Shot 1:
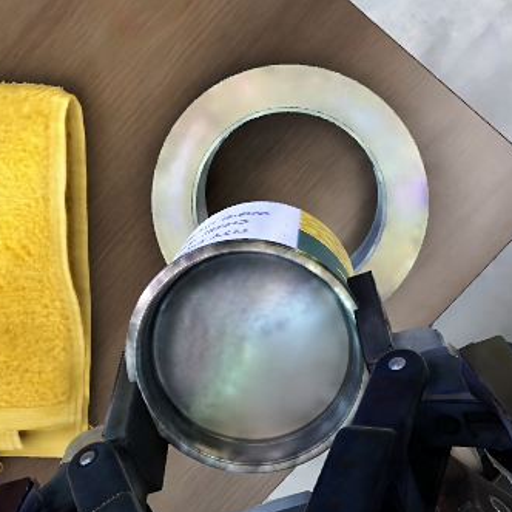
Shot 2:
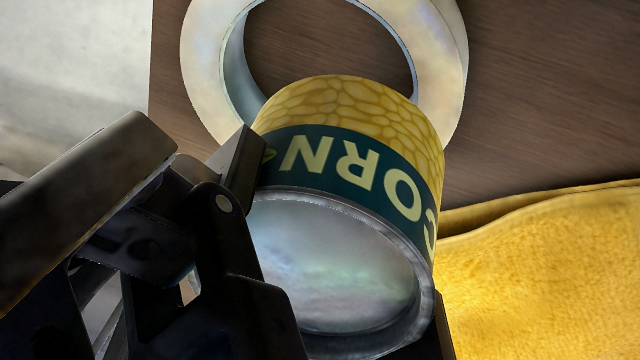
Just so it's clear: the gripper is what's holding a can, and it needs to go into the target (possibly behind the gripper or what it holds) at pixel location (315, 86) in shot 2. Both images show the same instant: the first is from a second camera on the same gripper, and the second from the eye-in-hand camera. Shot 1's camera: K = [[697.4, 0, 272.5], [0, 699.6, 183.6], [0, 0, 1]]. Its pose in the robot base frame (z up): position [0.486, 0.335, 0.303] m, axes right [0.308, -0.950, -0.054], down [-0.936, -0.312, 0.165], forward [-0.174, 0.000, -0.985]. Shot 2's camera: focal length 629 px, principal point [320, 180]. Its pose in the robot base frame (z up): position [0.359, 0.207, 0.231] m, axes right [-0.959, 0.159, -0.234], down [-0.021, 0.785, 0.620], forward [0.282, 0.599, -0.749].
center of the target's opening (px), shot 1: [288, 205]
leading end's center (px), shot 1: [263, 291]
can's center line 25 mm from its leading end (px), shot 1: [257, 318]
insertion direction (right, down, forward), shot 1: [0.05, -0.16, 0.98]
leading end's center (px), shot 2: [345, 159]
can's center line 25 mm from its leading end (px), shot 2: [329, 210]
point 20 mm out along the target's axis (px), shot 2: [302, 114]
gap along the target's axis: 47.3 mm
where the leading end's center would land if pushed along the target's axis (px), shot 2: [370, 85]
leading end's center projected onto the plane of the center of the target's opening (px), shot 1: [271, 255]
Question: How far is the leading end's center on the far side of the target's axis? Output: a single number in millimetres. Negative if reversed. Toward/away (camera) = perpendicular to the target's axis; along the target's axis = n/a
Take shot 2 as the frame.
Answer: -9.7
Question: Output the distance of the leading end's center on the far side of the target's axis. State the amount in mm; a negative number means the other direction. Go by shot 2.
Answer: -9.7
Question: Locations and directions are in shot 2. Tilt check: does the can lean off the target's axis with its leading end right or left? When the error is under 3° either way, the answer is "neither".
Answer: neither
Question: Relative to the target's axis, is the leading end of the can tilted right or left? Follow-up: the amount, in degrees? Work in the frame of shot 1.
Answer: 0.3° right
